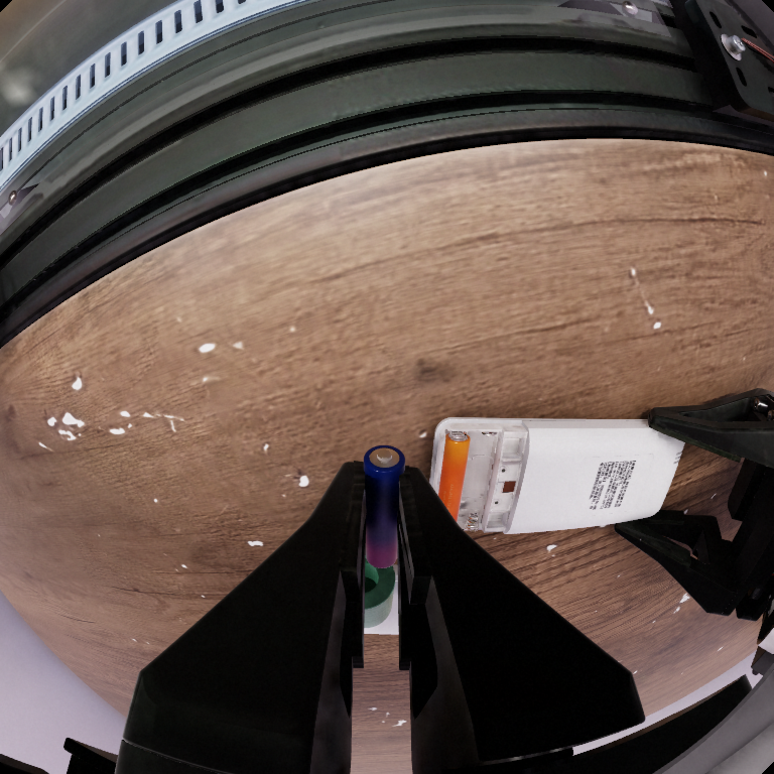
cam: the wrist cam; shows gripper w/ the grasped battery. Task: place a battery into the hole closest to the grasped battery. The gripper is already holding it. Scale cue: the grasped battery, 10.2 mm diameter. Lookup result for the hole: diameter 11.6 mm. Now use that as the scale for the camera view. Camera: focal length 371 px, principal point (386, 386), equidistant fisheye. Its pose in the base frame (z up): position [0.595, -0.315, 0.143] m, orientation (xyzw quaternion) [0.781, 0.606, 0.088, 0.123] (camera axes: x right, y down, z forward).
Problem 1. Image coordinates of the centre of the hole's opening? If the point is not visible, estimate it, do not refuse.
(361, 577)
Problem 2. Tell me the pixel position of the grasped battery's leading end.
(381, 556)
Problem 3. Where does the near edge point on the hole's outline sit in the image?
(361, 593)
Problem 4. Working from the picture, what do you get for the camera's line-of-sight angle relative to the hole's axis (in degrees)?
18
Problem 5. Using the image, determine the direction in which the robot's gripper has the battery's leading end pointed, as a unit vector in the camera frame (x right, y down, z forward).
[-0.03, 0.86, 0.51]
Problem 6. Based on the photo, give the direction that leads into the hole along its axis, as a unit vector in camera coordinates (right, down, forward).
[-0.02, 0.74, 0.68]
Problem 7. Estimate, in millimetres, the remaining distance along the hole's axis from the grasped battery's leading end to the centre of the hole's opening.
10.2 mm
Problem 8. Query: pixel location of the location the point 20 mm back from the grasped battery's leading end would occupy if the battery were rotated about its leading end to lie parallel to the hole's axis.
(382, 530)
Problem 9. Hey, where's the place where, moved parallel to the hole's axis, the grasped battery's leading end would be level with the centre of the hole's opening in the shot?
(381, 566)
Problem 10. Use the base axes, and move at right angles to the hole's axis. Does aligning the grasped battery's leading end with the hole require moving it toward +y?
no
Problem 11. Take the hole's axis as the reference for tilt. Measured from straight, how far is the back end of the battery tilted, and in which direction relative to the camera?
12°, away from the camera
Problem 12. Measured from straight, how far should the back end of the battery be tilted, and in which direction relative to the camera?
12°, toward the camera
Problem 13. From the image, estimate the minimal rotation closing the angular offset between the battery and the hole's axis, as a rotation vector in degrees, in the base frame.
[3, 11, 0]
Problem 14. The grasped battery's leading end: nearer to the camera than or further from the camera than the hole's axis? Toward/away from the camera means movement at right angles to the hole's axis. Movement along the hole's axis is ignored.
further
